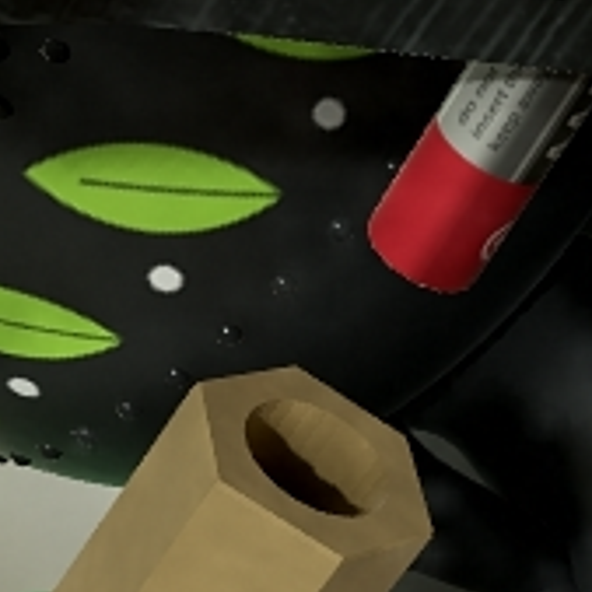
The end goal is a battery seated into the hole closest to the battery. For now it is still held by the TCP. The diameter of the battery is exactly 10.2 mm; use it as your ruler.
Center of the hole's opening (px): [318, 457]
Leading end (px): [412, 265]
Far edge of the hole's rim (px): [343, 420]
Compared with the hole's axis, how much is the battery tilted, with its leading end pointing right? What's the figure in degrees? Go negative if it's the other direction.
2
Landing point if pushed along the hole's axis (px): [318, 395]
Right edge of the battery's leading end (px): [461, 297]
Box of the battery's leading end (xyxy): [360, 226, 464, 304]
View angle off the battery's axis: 61 degrees
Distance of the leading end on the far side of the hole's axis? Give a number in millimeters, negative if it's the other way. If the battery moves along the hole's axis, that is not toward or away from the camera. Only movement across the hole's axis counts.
8
